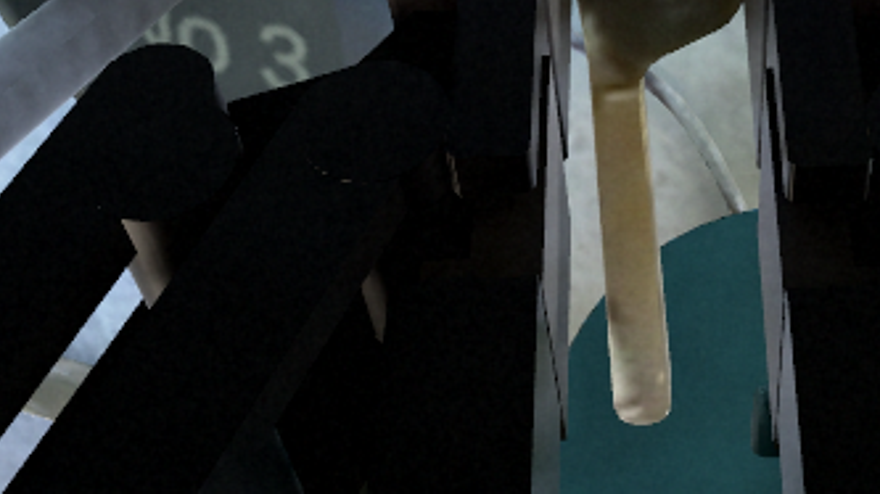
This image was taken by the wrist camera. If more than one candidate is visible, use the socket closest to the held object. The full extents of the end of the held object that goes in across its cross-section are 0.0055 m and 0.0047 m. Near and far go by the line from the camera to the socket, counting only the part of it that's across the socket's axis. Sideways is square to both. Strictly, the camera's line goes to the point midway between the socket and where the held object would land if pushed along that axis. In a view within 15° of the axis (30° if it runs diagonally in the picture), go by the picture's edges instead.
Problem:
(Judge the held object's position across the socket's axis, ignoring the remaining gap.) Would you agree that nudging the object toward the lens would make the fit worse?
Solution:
Yes
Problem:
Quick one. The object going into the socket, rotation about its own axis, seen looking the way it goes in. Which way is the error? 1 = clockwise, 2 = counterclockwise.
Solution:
2
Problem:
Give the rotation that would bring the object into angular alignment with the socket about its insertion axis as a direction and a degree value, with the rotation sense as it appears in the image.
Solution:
clockwise 9 deg
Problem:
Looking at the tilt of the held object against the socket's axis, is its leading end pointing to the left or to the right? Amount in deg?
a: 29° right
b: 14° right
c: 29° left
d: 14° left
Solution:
d
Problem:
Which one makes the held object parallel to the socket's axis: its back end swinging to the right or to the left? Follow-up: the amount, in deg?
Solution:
Left, 14°
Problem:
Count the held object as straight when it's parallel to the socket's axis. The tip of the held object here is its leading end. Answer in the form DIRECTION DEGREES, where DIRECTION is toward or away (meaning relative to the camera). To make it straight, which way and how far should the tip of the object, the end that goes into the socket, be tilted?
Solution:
away 10
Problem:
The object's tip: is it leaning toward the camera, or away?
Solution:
toward
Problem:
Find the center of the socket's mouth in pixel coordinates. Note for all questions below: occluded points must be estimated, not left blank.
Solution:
(785, 420)
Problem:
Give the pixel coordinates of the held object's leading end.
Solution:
(643, 402)
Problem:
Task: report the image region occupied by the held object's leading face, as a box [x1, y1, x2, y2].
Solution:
[616, 375, 670, 430]
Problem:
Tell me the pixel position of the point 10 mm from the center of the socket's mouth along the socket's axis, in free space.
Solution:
(770, 378)
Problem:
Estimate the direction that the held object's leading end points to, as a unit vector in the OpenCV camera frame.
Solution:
[0.06, 0.79, 0.62]
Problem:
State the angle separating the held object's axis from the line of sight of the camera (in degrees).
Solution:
38°
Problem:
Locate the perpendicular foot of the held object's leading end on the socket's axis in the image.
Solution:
(734, 279)
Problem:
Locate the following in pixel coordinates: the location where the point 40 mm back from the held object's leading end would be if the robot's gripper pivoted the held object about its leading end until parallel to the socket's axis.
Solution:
(506, 142)
